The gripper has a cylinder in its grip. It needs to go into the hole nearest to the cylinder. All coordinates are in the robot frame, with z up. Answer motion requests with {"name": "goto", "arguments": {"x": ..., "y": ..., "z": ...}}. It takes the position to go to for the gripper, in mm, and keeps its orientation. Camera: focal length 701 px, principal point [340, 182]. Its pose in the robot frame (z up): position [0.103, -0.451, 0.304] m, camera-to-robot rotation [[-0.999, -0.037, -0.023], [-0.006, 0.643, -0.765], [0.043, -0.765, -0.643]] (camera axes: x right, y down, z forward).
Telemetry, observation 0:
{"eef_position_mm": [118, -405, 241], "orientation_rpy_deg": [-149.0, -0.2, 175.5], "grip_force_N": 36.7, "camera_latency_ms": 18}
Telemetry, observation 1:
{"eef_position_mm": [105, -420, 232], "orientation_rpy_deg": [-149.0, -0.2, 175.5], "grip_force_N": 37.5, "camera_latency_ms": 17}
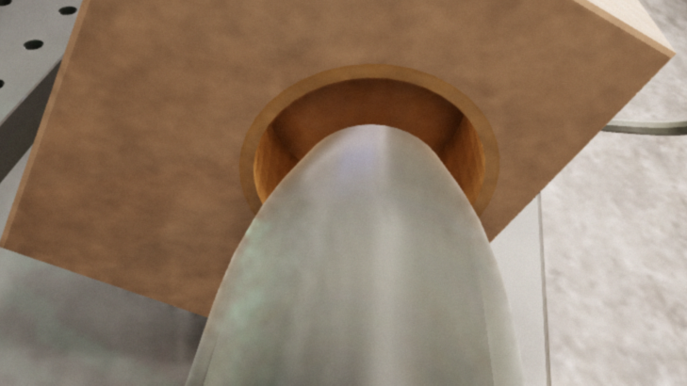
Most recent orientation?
[-149.0, -0.2, 175.5]
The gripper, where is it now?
[105, -420, 232]
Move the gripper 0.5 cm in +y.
{"name": "goto", "arguments": {"x": 105, "y": -415, "z": 232}}
